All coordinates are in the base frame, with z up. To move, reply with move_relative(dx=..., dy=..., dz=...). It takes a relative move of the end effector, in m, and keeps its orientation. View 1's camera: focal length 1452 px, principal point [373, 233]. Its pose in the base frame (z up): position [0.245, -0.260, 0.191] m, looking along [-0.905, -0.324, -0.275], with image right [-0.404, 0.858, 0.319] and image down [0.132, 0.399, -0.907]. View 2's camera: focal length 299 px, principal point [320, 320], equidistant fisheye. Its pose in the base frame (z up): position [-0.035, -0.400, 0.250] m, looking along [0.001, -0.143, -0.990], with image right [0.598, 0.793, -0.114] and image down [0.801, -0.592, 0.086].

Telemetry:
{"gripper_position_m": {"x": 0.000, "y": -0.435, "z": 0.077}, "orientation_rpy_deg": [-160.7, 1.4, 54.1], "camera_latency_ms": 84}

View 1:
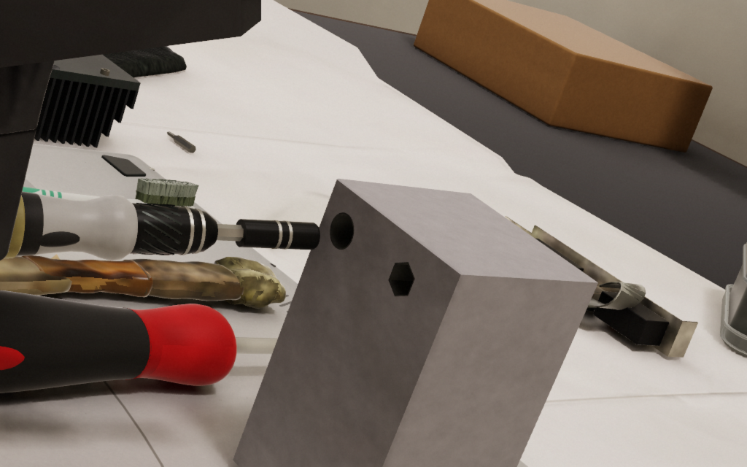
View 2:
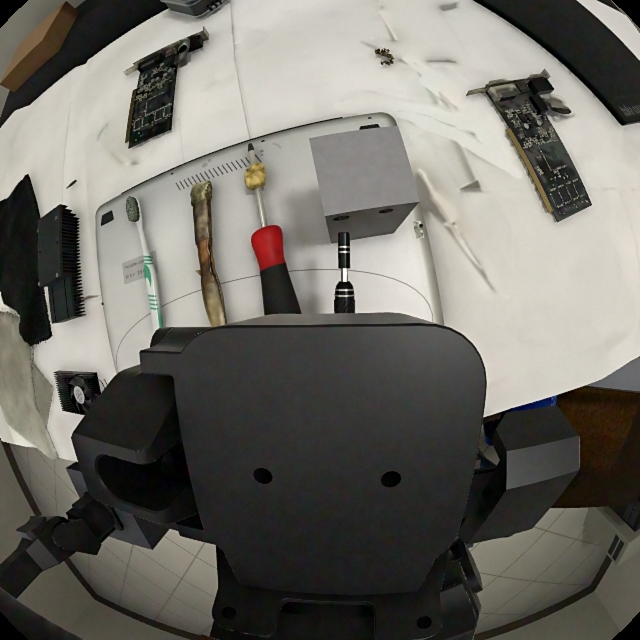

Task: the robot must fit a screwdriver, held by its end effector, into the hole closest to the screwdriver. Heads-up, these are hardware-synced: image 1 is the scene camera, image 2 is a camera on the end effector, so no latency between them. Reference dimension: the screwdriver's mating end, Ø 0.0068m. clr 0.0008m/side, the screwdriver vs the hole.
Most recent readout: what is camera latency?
84 ms

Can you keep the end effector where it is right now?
move_relative(dx=0.000, dy=0.000, dz=0.000)
